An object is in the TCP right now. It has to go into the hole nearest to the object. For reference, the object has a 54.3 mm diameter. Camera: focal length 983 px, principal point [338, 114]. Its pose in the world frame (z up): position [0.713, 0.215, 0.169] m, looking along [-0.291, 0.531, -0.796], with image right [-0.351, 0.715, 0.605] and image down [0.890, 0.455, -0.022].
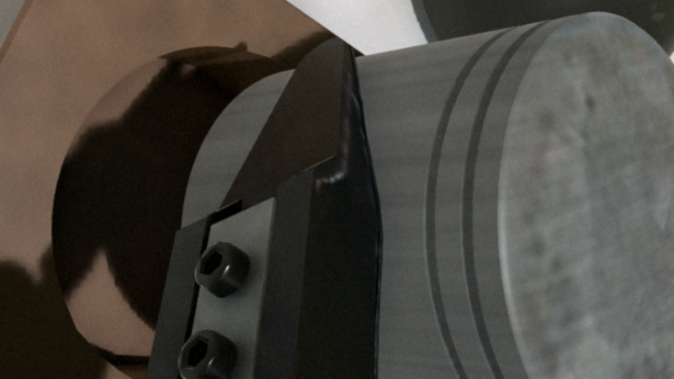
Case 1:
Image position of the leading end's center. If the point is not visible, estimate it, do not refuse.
[318, 237]
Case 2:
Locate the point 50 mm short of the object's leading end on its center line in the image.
[602, 232]
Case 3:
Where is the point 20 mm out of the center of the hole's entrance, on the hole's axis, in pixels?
[289, 227]
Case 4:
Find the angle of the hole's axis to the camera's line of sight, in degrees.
30.6°
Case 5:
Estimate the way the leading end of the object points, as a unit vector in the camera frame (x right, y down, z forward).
[-0.72, 0.10, 0.69]
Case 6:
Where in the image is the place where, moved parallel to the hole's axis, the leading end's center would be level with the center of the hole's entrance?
[281, 232]
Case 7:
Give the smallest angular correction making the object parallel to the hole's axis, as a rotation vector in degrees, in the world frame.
[6, 8, 0]
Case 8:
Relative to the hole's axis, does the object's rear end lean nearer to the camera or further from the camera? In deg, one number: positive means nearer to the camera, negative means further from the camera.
-7.9
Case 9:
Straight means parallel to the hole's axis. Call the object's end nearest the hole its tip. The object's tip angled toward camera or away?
toward
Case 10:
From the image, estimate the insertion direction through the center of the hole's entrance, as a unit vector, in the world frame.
[0.00, 0.00, -1.00]
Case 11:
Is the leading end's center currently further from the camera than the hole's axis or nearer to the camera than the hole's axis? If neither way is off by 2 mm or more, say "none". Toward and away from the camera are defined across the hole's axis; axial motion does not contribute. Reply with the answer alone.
Further
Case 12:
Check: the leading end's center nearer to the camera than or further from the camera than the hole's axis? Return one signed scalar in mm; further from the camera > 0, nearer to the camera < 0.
12
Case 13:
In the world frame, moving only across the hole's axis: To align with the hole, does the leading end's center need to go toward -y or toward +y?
-y
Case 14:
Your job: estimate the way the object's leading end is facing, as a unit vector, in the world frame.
[0.14, -0.10, -0.98]
